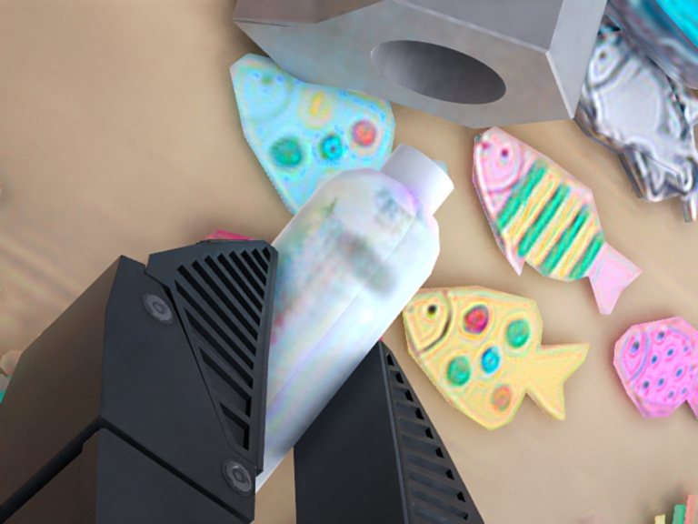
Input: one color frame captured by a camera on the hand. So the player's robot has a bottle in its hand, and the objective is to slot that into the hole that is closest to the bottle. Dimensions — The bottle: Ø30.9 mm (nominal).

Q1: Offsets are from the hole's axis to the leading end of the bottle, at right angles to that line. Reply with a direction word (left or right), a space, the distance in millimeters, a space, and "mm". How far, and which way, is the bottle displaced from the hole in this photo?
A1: right 3.6 mm

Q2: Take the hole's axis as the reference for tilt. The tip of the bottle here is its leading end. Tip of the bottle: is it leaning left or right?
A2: Right.

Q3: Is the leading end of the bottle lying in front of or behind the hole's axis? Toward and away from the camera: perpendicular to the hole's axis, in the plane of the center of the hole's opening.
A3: in front

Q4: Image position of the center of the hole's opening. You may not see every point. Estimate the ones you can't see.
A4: (437, 74)

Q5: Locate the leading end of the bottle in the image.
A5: (425, 167)

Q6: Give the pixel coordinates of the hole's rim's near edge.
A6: (445, 46)

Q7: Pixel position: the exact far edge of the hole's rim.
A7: (431, 97)

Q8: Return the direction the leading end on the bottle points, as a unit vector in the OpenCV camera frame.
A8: [0.63, -0.77, 0.10]

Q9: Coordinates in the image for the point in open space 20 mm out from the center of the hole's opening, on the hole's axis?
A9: (412, 156)

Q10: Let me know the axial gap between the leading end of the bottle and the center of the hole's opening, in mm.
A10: 22.4

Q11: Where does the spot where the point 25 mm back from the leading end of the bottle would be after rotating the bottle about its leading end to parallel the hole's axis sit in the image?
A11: (393, 274)
